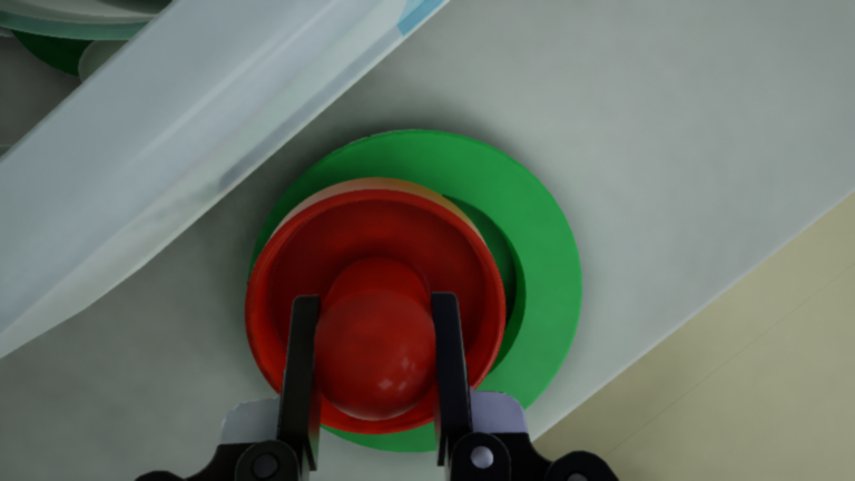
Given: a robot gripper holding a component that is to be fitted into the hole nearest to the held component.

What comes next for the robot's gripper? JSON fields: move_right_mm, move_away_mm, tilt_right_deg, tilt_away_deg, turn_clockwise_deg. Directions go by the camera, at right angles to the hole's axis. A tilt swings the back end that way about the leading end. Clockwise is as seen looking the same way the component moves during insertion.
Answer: {"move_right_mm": 13.2, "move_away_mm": 10.3, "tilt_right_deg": 1, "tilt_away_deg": -2, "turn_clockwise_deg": 0}
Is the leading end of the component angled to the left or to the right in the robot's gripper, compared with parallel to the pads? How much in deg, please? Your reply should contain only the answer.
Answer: 0 deg
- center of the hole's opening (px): (419, 301)
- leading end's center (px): (378, 295)
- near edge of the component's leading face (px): (361, 177)
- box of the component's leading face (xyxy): [257, 176, 495, 401]
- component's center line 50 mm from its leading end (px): (375, 366)
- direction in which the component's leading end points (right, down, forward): [-0.07, -0.24, 0.97]
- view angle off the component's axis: 19 deg
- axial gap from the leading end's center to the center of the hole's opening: 19.9 mm
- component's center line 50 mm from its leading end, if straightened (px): (378, 358)
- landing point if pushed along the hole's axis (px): (378, 278)
